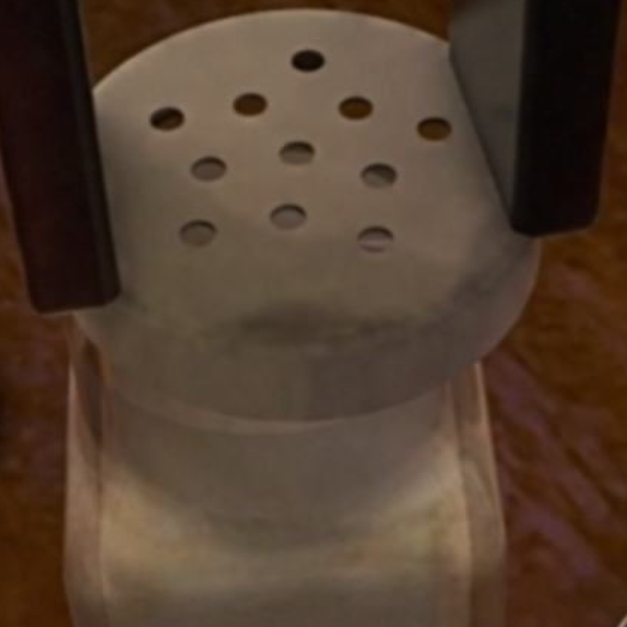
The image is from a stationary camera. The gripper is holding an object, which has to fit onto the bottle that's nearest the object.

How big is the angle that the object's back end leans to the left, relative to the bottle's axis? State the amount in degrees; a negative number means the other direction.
-1

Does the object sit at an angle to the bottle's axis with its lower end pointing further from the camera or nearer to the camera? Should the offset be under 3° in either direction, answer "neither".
neither

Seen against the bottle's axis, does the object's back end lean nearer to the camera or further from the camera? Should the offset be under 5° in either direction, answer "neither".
neither

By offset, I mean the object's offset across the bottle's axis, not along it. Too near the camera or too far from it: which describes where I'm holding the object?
Too near the camera.

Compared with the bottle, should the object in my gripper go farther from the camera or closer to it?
It should go farther from the camera.

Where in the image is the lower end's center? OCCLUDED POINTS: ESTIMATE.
(300, 237)

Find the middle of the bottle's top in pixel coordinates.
(266, 272)

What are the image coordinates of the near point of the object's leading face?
(315, 423)

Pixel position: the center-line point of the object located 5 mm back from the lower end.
(298, 195)

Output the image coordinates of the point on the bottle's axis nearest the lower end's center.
(259, 181)

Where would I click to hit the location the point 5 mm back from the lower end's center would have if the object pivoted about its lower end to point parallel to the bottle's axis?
(297, 195)

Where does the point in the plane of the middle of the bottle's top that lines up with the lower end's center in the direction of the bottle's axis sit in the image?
(305, 328)
